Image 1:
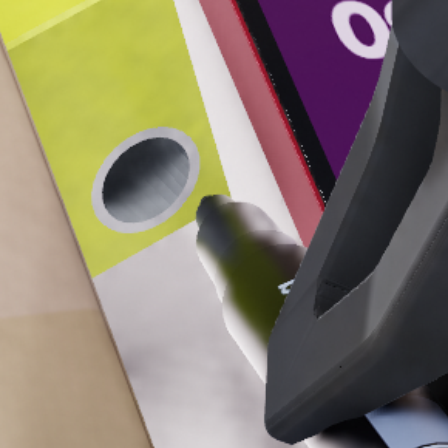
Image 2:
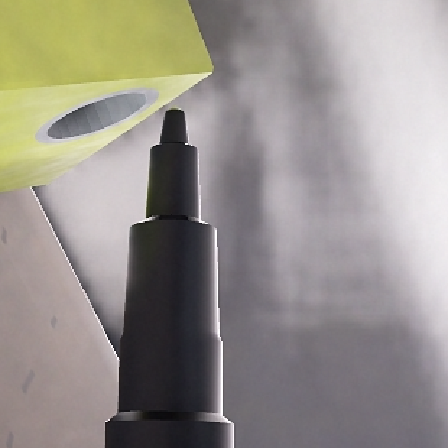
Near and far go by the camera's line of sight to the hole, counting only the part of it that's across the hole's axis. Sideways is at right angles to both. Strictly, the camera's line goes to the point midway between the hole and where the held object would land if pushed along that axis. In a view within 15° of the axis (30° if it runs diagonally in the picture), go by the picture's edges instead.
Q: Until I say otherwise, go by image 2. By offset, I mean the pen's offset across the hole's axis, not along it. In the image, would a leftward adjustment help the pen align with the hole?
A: Yes
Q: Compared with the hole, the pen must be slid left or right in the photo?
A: Left
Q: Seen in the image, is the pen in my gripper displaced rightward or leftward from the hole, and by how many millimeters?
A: Rightward, 8.9 mm
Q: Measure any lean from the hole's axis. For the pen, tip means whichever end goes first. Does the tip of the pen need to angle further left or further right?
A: Further left
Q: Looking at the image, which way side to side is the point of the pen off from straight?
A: Right
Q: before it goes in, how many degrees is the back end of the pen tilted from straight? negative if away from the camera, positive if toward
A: +7.6°
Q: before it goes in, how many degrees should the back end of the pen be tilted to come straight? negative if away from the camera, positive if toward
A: -7.6°
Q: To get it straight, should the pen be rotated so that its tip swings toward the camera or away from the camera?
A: Toward the camera
